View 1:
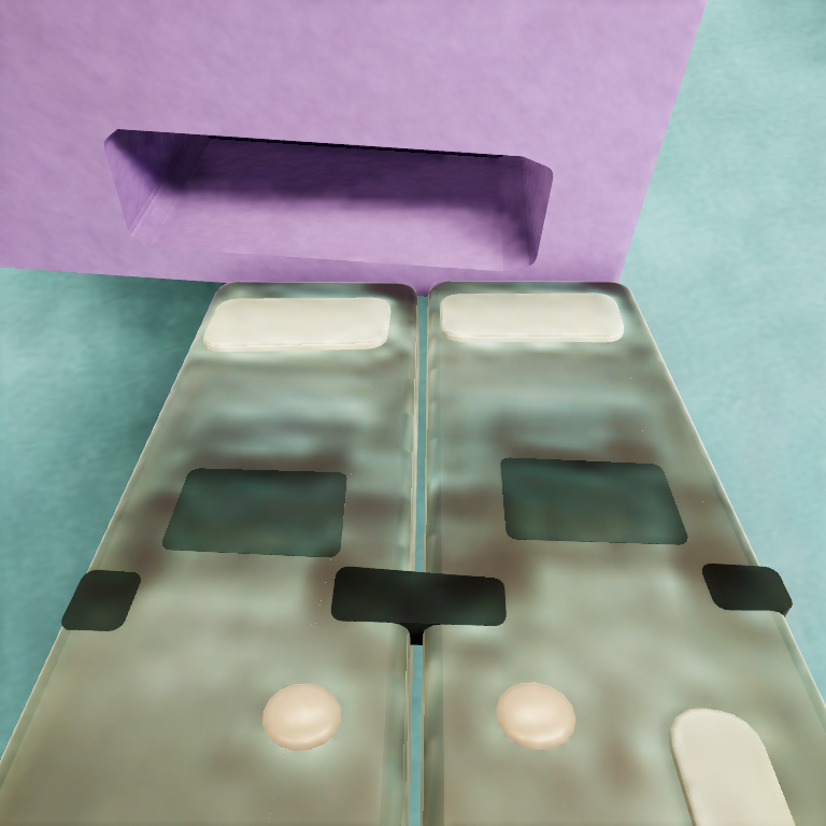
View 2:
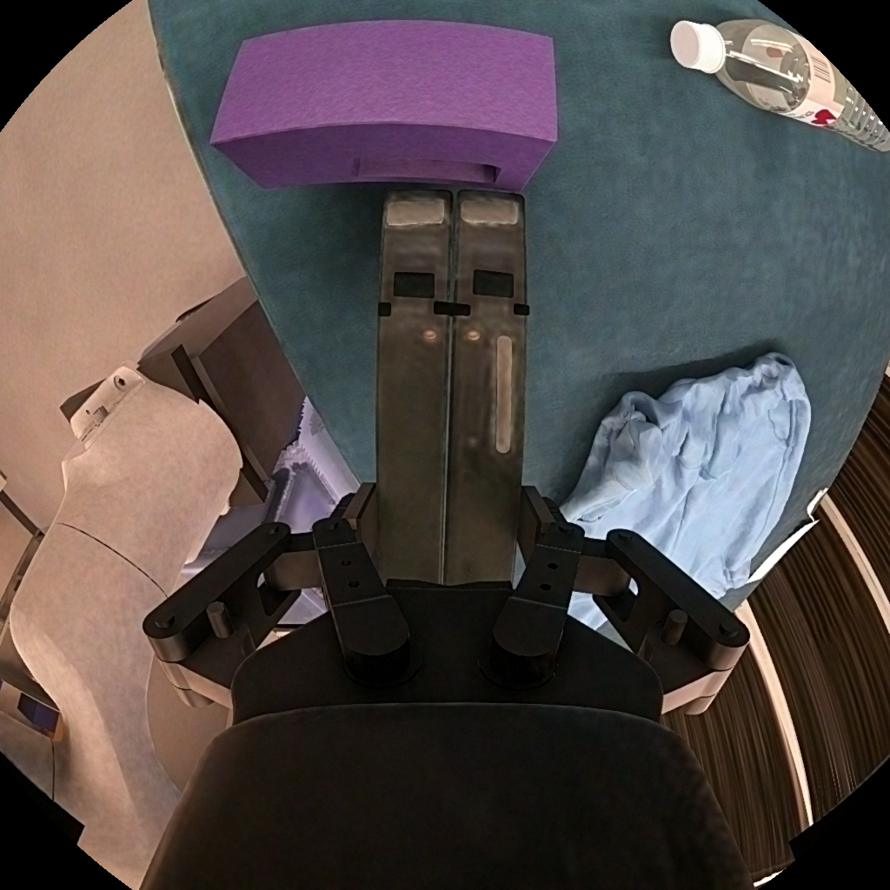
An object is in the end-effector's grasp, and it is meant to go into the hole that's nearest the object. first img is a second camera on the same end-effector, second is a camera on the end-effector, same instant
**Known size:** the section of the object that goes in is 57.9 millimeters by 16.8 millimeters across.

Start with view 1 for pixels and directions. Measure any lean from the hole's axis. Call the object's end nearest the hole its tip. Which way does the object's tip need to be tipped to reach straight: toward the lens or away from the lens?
Toward the lens, by 7°.
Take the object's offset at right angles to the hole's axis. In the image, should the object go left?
Yes
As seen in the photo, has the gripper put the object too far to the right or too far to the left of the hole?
It has put it too far to the right.
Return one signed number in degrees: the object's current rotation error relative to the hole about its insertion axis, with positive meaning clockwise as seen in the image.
-4
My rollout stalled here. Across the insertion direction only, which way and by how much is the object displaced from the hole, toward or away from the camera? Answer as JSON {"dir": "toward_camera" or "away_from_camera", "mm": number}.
{"dir": "away_from_camera", "mm": 13.3}
